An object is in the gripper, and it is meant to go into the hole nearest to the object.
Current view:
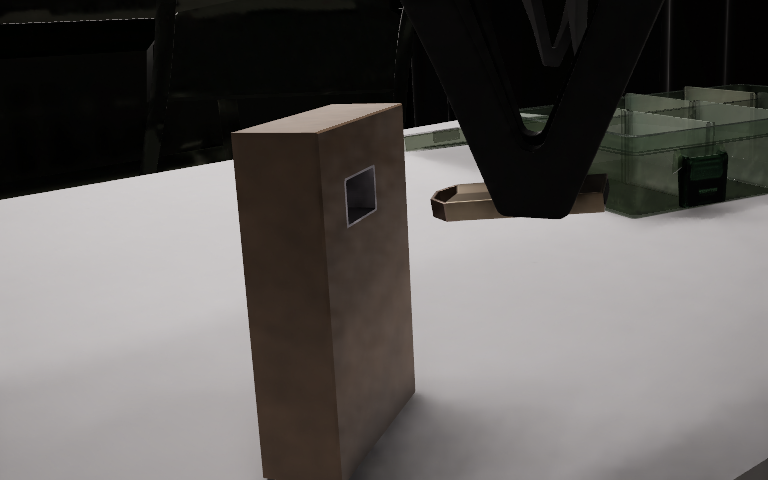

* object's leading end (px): (434, 203)
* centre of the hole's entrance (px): (361, 195)
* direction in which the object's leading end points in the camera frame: [-0.93, 0.05, 0.35]
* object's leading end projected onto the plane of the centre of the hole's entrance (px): (353, 201)

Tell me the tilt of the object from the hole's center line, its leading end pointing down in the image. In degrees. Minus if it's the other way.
5

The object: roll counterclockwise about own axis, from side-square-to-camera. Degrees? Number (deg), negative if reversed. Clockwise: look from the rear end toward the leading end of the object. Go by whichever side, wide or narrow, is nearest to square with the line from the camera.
21

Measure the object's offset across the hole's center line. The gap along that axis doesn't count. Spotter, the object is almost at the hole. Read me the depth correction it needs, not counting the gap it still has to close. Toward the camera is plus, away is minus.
-5.2 mm

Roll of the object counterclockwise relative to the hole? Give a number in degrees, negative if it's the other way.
9

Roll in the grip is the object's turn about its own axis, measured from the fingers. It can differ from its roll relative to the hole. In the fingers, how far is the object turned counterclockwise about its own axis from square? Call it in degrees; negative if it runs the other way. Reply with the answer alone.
8
